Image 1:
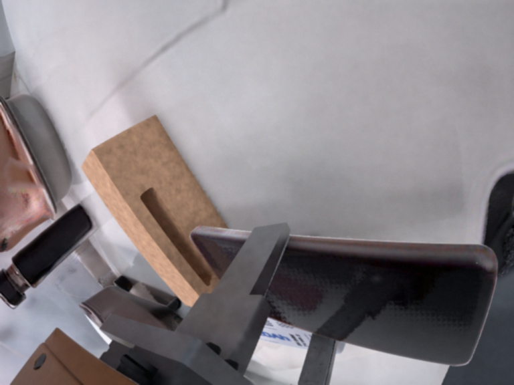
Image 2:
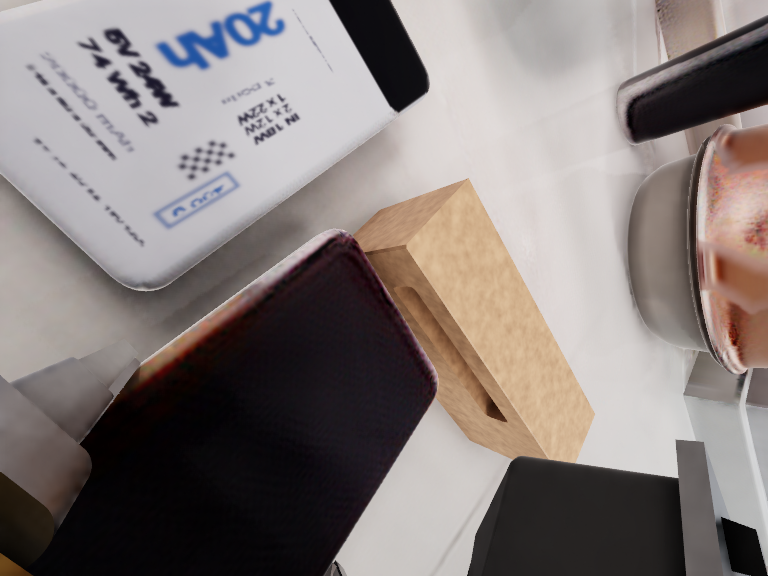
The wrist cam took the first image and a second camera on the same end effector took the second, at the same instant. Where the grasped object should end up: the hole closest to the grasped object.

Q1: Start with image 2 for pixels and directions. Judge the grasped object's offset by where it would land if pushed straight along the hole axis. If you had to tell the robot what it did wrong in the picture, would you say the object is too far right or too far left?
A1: I'd say it's too far left.
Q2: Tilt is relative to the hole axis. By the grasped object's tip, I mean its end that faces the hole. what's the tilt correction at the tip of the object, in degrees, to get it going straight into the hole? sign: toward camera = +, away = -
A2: +9.9°
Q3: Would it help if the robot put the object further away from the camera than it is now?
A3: Yes
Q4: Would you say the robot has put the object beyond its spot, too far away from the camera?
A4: No
